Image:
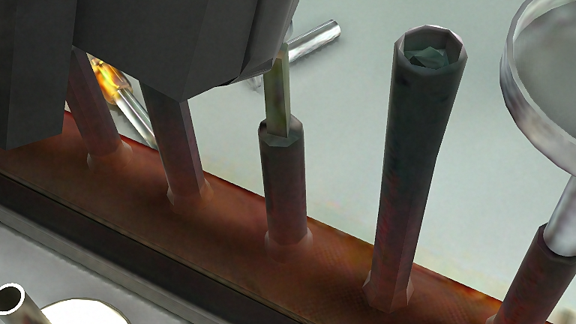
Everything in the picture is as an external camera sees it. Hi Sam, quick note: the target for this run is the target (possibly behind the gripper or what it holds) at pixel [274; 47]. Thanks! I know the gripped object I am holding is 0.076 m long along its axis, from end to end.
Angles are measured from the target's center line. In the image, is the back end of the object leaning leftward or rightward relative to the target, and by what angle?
Leftward, 4°
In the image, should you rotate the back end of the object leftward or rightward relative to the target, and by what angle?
Rightward, 4°
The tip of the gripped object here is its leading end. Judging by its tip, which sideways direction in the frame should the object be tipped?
Left
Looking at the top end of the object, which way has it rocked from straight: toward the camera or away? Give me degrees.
Toward the camera, 6°
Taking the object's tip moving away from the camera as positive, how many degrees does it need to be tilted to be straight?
-6°
